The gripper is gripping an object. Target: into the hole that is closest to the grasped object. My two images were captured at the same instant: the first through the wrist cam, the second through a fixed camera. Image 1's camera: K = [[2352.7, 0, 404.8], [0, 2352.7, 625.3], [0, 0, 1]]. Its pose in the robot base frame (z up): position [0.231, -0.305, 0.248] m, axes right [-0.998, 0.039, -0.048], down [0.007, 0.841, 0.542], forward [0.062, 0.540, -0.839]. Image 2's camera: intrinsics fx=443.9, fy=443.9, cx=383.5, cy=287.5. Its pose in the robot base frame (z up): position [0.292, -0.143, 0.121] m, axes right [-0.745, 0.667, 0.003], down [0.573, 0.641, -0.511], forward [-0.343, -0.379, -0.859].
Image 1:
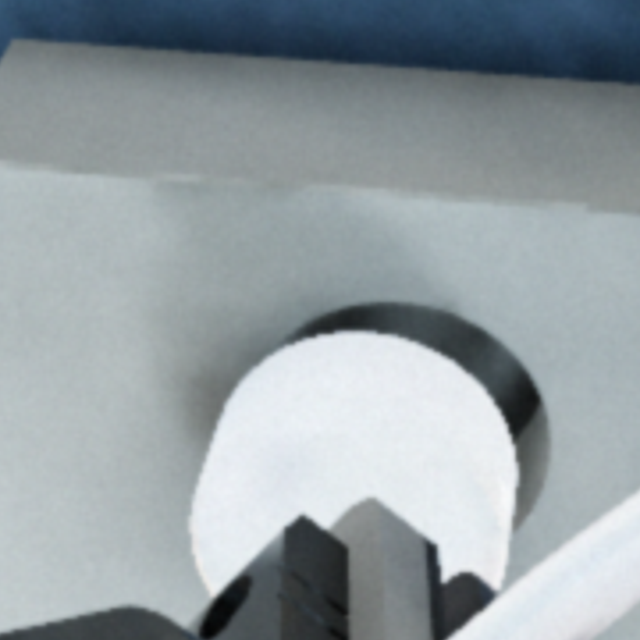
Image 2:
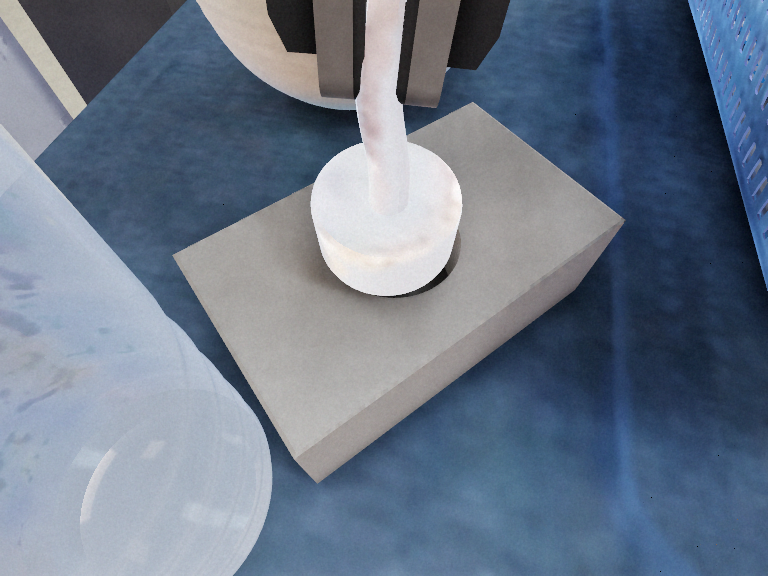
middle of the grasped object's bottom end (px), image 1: (367, 457)
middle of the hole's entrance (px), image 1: (393, 445)
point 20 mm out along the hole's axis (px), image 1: (382, 545)
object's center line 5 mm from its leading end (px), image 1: (361, 483)
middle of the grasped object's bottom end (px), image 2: (386, 238)
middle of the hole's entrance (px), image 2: (393, 239)
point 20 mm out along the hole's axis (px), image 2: (396, 179)
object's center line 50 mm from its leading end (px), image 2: (389, 40)
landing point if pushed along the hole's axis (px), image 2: (386, 245)
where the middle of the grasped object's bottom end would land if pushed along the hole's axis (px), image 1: (368, 445)

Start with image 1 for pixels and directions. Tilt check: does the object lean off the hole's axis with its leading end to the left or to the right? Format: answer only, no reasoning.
right

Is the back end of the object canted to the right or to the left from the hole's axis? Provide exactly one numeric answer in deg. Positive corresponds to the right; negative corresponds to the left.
-2.9

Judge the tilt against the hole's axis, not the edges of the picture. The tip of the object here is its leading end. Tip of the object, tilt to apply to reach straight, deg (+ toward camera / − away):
-4.5°

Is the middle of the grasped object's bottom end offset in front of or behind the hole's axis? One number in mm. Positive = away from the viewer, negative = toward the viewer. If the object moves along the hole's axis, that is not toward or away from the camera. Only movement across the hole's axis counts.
0.3

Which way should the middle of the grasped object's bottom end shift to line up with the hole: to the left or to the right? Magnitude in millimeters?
right, 2.5 mm

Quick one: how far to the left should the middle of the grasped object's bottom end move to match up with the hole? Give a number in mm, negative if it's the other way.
-2.5

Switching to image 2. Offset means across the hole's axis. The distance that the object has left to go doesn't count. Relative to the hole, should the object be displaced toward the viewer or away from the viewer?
Away from the viewer

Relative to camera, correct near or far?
Far
